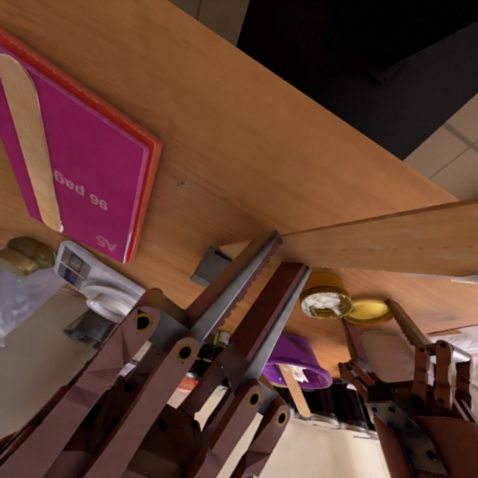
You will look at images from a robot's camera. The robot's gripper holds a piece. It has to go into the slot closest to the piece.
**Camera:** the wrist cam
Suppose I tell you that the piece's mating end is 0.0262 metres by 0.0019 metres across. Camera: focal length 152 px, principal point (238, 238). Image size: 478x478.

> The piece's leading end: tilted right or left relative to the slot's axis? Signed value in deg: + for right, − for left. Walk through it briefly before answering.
Leading end at (224, 253)
50 mm back along its center line: (242, 253)
If it were straight, that would be at (241, 239)
The difference has a component of 1.9 px right
At about 0.94 px/mm, that's 1.9 / 0.94 = 2.0 mm
Its tail end leans asin(2.0 / 50) = 2° that way, so its leading end points left
So: -2
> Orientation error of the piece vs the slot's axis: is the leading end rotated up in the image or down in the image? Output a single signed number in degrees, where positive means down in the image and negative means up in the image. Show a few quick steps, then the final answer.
Leading end at (224, 253)
50 mm back along its center line: (242, 253)
If it were straight, that would be at (241, 239)
The difference has a component of 12.9 px down in the image
At about 0.96 px/mm, that's 12.9 / 0.96 = 13.4 mm
Its tail end leans asin(13.4 / 50) = 16° that way, so its leading end points up in the image
So: -16
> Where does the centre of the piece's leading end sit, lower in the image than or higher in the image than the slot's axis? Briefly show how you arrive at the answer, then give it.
Leading end at (224, 253), slot at (224, 257)
Gap along the axis ≈ 3.0 mm
Pushed straight in, it lands at (224, 254)
Its miss has a component of 2.8 px up in the image
Scale that way ≈ 0.76 px/mm
Offset = 2.8 / 0.76 = 3.7 mm
So: Higher
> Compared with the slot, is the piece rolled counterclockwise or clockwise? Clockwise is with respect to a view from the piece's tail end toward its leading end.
Clockwise
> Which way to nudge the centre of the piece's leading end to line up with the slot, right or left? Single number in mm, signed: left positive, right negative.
-0.4
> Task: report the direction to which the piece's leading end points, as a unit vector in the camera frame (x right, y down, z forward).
[-0.42, 0.09, 0.90]
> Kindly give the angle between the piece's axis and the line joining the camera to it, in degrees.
20°
